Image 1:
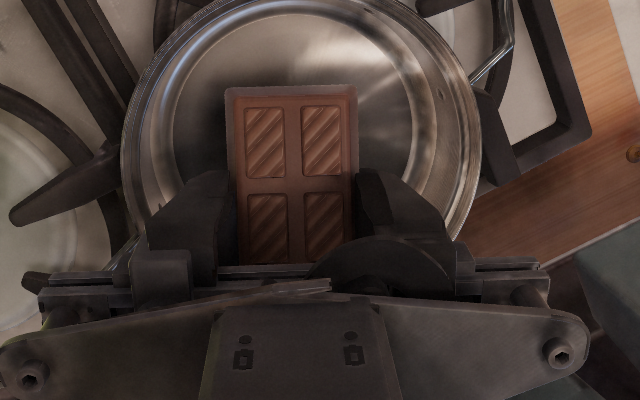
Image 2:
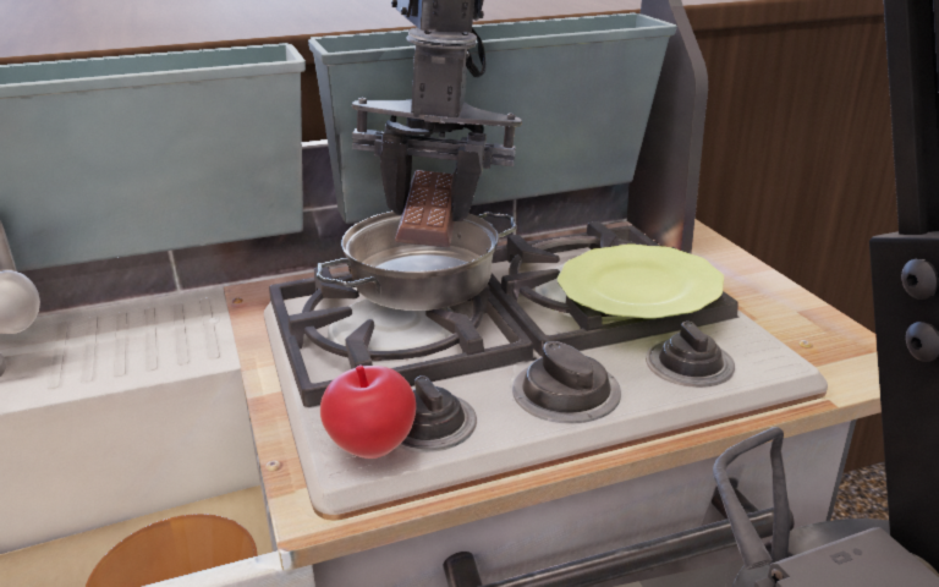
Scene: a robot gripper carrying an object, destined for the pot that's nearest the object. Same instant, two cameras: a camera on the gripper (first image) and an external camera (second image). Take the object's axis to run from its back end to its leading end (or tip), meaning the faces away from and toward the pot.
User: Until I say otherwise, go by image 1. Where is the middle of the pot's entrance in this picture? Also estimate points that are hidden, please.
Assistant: (308, 166)
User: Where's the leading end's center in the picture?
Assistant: (295, 219)
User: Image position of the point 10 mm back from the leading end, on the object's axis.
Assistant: (295, 226)
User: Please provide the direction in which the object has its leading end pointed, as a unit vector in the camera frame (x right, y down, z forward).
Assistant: [-0.04, -0.13, 0.99]
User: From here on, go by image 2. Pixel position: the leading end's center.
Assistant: (429, 213)
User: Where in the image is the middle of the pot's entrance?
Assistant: (420, 237)
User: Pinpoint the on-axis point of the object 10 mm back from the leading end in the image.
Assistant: (430, 200)
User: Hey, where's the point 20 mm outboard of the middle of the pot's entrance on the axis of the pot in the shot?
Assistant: (418, 208)
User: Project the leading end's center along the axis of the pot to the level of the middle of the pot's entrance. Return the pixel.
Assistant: (430, 231)
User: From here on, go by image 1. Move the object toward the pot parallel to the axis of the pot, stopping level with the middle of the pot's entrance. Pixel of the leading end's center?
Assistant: (290, 203)
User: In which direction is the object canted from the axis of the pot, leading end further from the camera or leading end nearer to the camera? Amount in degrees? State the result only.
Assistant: Further, 14 deg
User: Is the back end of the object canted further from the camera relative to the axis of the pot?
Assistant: No
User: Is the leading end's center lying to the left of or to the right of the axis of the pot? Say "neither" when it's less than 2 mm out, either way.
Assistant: Left
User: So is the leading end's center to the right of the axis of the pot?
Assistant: No
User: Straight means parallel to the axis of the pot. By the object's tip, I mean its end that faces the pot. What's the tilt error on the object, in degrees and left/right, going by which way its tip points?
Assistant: 2° right
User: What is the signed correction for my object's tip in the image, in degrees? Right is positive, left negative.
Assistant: -2°
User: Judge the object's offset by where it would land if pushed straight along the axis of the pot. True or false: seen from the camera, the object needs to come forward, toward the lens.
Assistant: True
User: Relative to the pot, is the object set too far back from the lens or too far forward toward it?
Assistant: Too far back from the lens, 8.3 mm.
